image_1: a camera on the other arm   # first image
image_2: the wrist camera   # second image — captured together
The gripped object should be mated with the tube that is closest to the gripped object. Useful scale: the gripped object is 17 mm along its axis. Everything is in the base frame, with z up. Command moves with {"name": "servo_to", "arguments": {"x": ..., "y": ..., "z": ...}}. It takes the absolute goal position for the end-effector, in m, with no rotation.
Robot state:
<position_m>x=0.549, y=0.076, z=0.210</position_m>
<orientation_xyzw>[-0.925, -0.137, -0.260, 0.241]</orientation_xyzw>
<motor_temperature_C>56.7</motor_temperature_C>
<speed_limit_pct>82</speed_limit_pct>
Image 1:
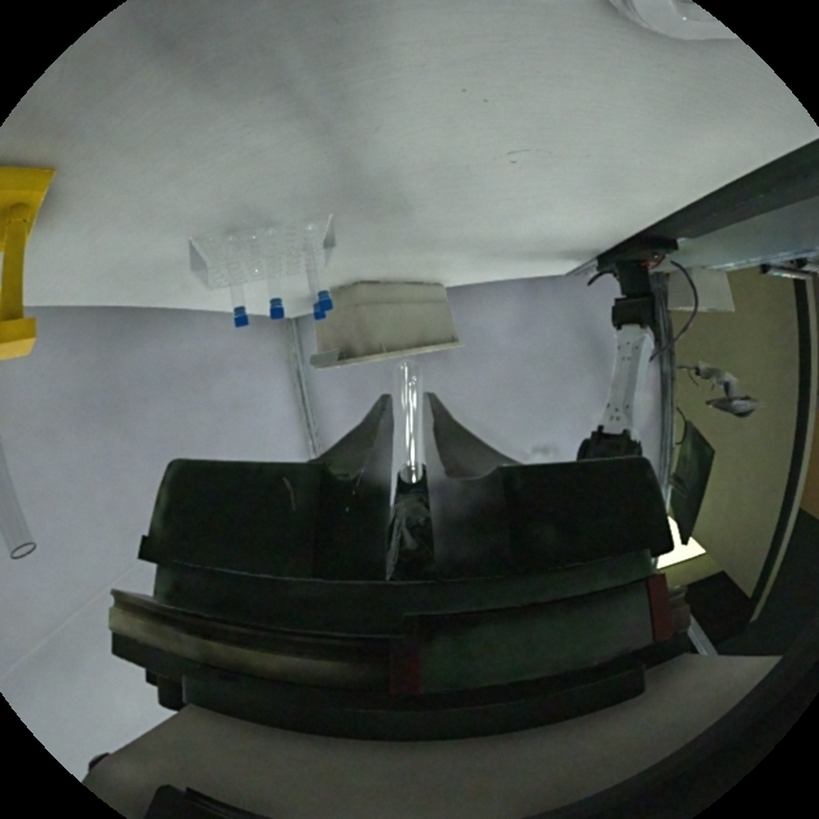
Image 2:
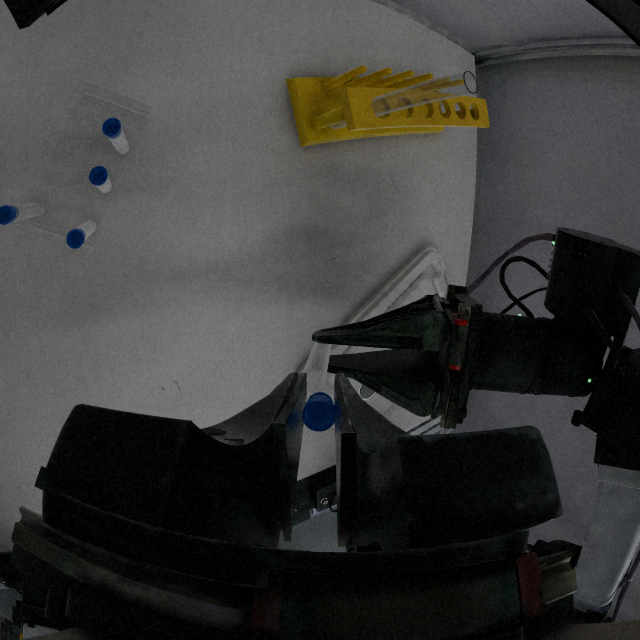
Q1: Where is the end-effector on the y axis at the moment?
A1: 0.076
